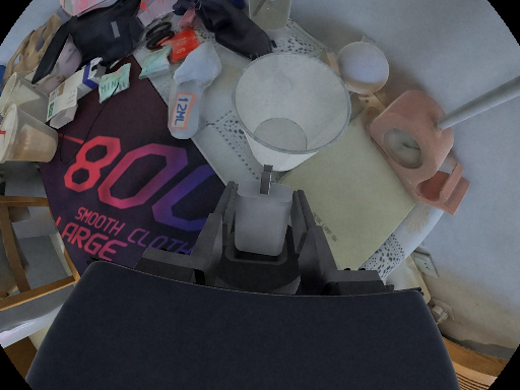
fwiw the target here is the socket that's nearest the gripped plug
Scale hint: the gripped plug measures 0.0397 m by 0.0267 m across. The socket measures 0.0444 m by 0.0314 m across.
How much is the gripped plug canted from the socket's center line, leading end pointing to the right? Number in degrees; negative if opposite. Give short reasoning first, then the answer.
Leading end at (259, 243)
50 mm back along its center line: (264, 194)
If it were straight, that would be at (263, 194)
The difference has a component of 1.3 px to the right
At about 1.4 px/mm, that's 1.3 / 1.4 = 0.9 mm
Its rear end leans asin(0.9 / 50) = 1° that way, so its leading end points to the left
Answer: -1
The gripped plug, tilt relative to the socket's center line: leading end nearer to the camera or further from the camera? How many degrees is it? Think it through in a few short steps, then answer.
If it were straight, the gripped plug would be seen about 44° from end-on
It's seen about 45° from end-on
Its rear end leans 45 - 44 = 1° further from the camera, so its leading end points nearer to the camera
Answer: 1° nearer
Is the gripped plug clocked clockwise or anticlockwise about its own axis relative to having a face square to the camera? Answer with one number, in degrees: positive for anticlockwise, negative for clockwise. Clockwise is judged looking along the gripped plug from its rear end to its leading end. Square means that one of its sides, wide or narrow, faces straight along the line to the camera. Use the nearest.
-3
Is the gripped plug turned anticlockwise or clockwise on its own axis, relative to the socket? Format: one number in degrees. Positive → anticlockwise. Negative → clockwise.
-5
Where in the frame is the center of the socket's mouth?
(256, 246)
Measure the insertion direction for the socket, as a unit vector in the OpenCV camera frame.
[-0.06, 0.84, 0.53]
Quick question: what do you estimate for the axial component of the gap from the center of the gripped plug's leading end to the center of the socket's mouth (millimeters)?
2.2
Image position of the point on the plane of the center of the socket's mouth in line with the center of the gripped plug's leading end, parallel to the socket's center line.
(259, 245)
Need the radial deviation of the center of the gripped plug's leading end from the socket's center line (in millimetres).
2.5
